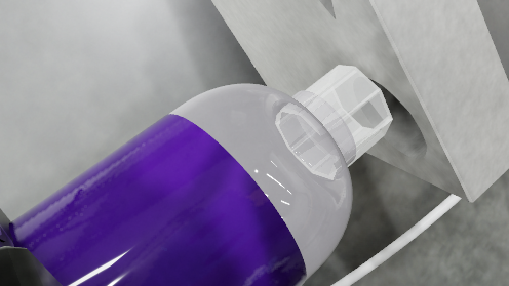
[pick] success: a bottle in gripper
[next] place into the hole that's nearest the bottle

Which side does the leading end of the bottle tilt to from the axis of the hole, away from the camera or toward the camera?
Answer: Away

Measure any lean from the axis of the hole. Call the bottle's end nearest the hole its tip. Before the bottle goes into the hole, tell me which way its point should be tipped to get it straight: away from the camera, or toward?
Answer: Toward

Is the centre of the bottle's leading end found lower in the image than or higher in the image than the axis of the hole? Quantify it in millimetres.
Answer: Higher, 8.3 mm
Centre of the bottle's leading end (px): (359, 100)
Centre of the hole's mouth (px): (389, 118)
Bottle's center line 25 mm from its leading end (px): (286, 159)
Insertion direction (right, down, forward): [0.74, -0.63, 0.24]
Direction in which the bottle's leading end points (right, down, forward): [0.70, -0.58, 0.42]
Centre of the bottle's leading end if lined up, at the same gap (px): (380, 126)
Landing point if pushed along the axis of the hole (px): (368, 92)
